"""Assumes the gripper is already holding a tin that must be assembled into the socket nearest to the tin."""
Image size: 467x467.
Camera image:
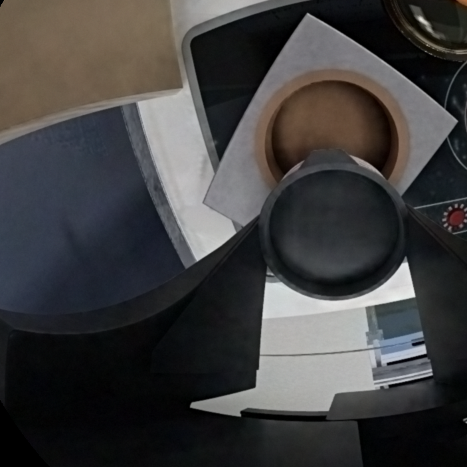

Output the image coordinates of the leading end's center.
(333, 215)

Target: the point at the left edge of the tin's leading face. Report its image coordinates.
(272, 218)

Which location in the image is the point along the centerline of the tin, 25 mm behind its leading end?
(334, 236)

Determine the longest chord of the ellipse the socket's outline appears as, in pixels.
134 px

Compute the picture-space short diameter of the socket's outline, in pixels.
129 px

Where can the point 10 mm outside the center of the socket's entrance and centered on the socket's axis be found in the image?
(332, 153)

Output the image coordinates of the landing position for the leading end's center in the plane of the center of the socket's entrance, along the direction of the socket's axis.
(333, 208)

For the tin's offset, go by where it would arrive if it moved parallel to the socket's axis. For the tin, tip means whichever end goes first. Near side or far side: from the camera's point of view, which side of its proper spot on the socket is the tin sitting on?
Far side

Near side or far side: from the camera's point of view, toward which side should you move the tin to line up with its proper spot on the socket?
Near side

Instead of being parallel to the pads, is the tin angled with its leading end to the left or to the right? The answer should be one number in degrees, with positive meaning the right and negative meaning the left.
0

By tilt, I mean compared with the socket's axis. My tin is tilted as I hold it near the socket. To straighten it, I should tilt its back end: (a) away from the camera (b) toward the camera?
a
